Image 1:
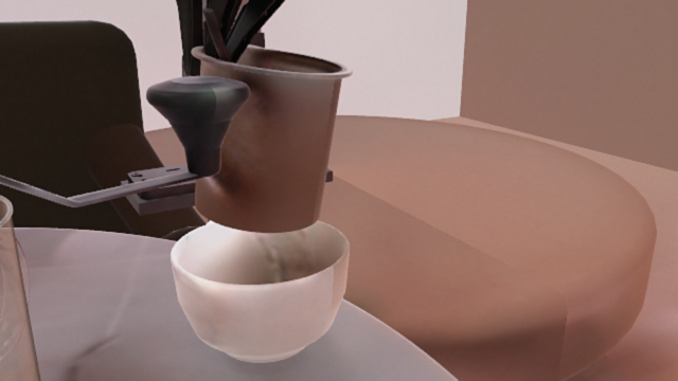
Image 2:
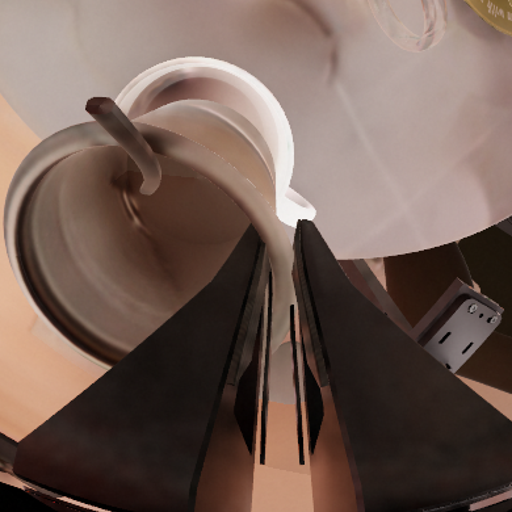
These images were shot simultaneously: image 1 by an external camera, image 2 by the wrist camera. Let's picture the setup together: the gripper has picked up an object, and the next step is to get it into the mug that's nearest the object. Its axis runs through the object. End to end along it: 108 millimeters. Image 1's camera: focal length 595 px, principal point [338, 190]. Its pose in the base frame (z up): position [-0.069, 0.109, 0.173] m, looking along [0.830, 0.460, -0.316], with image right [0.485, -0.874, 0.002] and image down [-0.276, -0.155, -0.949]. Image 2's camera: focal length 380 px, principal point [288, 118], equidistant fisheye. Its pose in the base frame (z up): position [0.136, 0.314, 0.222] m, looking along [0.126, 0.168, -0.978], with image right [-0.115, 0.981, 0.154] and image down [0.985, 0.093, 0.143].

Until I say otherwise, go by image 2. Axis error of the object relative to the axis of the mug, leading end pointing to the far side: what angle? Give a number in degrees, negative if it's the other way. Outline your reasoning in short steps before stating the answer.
Leading end at [197, 176]
50 mm back along its center line: [167, 225]
If it were straight, that would be at [186, 220]
The difference has a component of 10.6 px to the far side
At about 2.68 px/mm, that's 10.6 / 2.68 = 4.0 mm
Its rear end leans asin(4.0 / 50) = 5° that way, so its leading end points to the near side
=> -5

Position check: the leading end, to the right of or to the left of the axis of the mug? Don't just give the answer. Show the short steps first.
Leading end at [197, 176], mug at [195, 158]
Gap along the axis ≈ 21.8 mm
Pushed straight in, it lands at [201, 164]
Its miss has a component of 7.3 px right
Scale that way ≈ 1.96 px/mm
Offset = 7.3 / 1.96 = 3.7 mm
=> right

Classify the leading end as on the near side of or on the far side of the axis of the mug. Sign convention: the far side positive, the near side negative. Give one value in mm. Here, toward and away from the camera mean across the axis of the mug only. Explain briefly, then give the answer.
Image 2: leading end at [197, 176], mug at [195, 158]
Image 1: leading end at [258, 207], mug at [261, 245]
Let g be the gap along the axis, d the offset away from image 2's camera, and s the offset to the right in image 2
s ≈ 3.7 mm
In image 2 it looks 7.6 mm out along the axis: 0.26 g + 0.96 d - 0.04 s = 7.6
In image 1 it looks 21.7 mm out along the axis: 0.92 g + 0.26 d + 0.3 s = 21.7
Solving: g = 21.8 mm, d = 2.2 mm
=> 2.2

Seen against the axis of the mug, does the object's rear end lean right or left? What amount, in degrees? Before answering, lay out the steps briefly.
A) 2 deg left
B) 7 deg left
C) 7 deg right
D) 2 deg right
Leading end at [197, 176]
50 mm back along its center line: [167, 225]
If it were straight, that would be at [186, 220]
The difference has a component of 17.3 px left
At about 3.0 px/mm, that's 17.3 / 3.0 = 5.8 mm
Its rear end leans asin(5.8 / 50) = 7° that way, so its leading end points right
=> B
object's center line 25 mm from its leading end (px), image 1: [262, 166]
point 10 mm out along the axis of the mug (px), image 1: [260, 229]
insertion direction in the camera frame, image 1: [0.00, 0.95, 0.32]
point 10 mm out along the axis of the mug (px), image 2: [193, 163]
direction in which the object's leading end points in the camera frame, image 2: [-0.02, -0.18, 0.98]
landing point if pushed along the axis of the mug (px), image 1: [259, 242]

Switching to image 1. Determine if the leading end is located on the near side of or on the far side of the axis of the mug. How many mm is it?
4.2 mm to the far side

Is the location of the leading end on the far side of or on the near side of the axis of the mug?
far side
